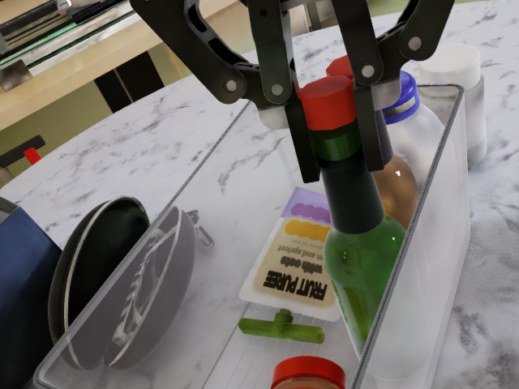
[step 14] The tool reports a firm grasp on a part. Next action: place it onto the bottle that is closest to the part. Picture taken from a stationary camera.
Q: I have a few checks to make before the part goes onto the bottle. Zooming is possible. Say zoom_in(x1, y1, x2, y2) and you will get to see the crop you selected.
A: zoom_in(280, 80, 380, 180)
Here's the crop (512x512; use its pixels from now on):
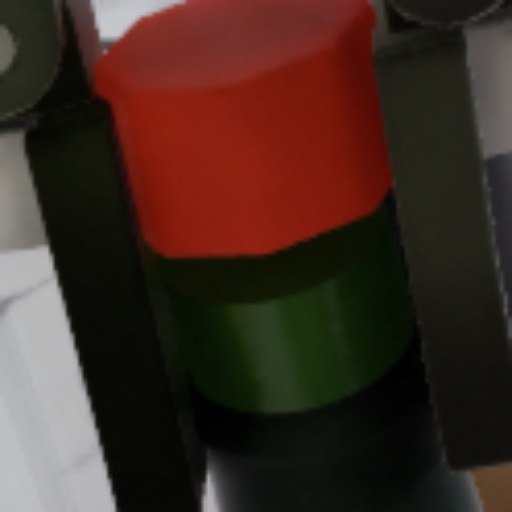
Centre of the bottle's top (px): (270, 232)
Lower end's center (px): (266, 190)
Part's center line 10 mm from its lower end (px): (241, 82)
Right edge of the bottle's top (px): (386, 199)
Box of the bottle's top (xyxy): [158, 165, 385, 305]
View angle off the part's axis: 66°
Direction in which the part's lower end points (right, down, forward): [0.28, 0.82, 0.51]
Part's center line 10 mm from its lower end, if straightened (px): (240, 90)
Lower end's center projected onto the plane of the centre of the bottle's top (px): (277, 232)
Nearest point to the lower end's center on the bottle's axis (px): (259, 191)
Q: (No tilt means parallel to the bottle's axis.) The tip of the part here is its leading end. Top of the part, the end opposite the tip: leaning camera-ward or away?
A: Away
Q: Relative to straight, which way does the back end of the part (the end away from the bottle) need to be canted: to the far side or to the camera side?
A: Camera side
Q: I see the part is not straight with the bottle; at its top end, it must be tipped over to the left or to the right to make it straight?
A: It must be tipped to the left.
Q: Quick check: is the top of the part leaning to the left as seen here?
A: No.
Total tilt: 8°
